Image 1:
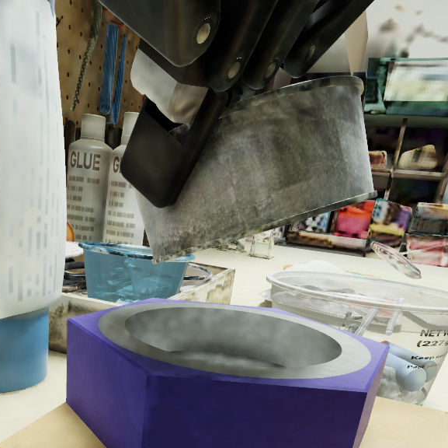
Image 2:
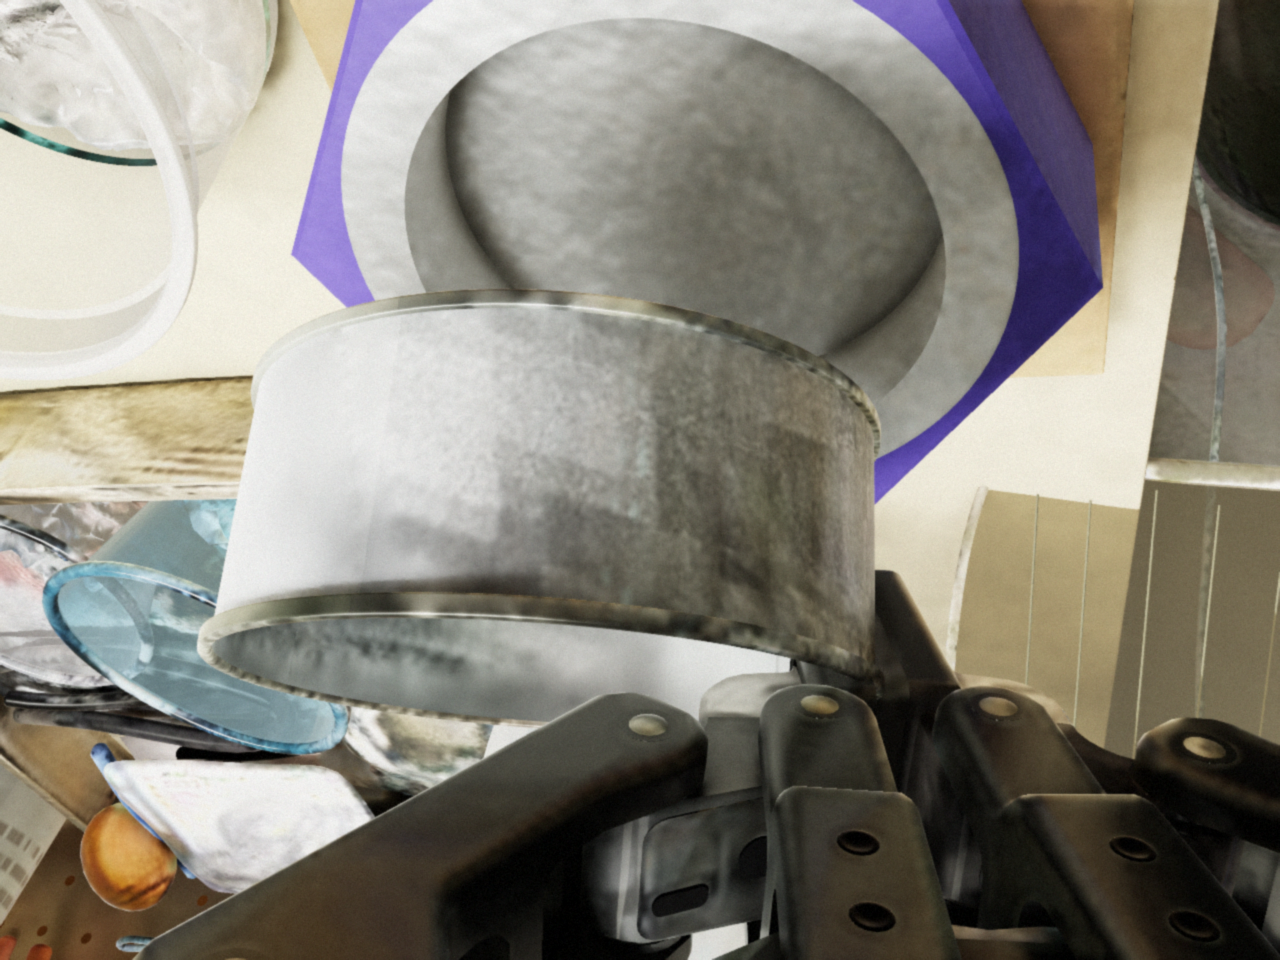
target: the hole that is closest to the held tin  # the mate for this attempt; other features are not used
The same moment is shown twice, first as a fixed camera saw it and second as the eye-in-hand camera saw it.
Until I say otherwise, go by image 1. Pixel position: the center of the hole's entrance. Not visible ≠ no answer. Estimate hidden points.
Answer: (231, 331)
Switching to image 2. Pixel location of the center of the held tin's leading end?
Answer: (569, 430)
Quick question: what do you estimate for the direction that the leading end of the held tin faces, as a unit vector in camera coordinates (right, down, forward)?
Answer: [0.06, -0.94, 0.32]
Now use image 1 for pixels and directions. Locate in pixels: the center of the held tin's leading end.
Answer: (258, 233)
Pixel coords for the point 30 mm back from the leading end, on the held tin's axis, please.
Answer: (240, 149)
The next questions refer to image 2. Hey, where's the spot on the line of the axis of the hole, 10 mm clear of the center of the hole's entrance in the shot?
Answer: (654, 314)
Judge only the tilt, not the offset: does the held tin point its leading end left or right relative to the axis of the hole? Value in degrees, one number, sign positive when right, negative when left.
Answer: -11
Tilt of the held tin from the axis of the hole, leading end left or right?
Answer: Left
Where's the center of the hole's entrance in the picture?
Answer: (666, 272)
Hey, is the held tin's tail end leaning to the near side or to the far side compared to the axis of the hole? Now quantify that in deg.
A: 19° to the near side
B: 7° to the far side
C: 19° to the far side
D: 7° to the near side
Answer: C
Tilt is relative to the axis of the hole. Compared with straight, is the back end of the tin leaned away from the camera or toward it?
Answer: Away from the camera
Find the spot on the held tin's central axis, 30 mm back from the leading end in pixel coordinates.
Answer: (550, 645)
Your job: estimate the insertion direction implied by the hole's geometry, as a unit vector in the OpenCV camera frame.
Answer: [0.20, -0.75, 0.63]
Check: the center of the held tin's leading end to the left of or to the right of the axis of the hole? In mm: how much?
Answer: Left, 6.8 mm
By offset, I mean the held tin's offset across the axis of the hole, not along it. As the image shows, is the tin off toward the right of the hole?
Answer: No
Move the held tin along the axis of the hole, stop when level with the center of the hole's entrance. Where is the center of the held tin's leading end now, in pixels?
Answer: (626, 256)
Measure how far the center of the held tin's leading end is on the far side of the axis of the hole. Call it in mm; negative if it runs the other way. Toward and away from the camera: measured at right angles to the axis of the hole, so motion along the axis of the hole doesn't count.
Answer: -0.6
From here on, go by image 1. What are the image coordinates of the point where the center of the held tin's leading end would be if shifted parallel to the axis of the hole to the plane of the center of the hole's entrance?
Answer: (243, 330)
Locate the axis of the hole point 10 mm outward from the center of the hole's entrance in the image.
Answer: (234, 306)
